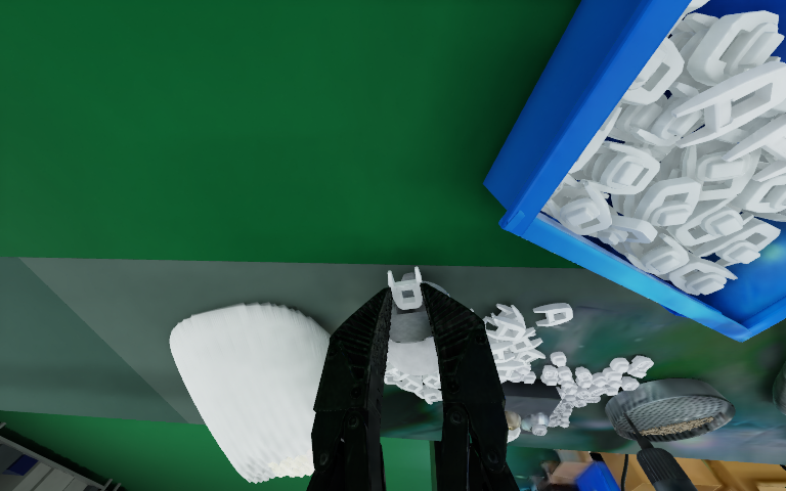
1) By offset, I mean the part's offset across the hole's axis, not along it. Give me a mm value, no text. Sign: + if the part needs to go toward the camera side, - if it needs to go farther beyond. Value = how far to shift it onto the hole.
-2
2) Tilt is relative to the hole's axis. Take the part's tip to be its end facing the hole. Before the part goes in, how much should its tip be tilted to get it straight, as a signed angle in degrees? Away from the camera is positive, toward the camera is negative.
+9°
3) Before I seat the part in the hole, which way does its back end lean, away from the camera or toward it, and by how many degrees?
Away from the camera, by 9 degrees.
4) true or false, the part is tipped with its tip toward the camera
true
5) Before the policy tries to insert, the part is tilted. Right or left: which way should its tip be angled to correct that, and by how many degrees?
Right, 2 degrees
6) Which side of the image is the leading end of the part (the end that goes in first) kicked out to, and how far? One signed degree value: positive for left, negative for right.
2°
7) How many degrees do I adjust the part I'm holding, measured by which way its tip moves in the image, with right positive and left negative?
2°
